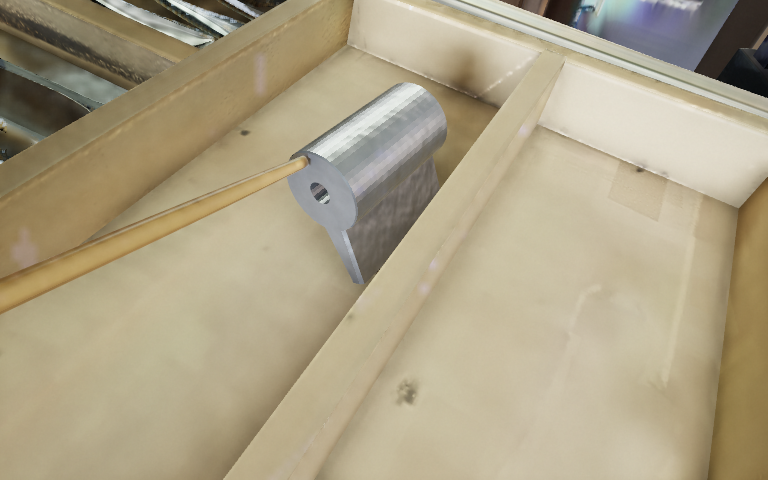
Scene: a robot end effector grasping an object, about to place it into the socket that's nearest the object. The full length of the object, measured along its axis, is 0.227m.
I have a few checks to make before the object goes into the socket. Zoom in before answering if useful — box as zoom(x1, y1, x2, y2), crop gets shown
zoom(210, 60, 360, 210)
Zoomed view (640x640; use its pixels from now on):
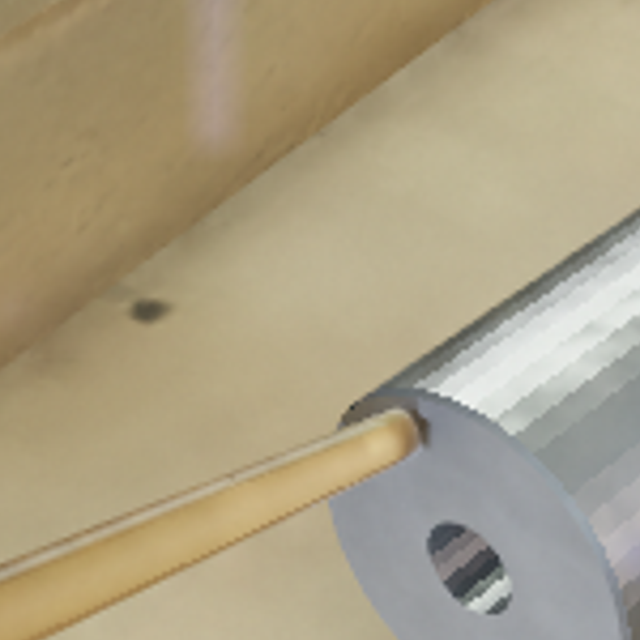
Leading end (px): (405, 432)
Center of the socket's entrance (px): (469, 569)
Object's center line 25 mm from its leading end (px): (55, 586)
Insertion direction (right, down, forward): [0.59, -0.57, 0.58]

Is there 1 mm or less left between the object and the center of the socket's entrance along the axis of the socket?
Yes
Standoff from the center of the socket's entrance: 1 mm
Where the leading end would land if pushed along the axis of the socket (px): (414, 425)

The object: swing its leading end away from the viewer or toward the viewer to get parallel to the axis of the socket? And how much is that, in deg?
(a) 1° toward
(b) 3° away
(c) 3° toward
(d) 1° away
b

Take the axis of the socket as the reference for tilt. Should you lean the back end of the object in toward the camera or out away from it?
toward

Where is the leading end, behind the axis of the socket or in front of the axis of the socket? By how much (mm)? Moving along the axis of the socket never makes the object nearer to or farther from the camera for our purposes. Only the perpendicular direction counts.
In front, 5 mm

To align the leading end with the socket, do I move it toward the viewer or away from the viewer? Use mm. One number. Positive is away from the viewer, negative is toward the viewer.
5

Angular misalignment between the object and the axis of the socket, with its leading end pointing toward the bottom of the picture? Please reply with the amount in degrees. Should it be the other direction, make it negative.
10
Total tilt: 10°
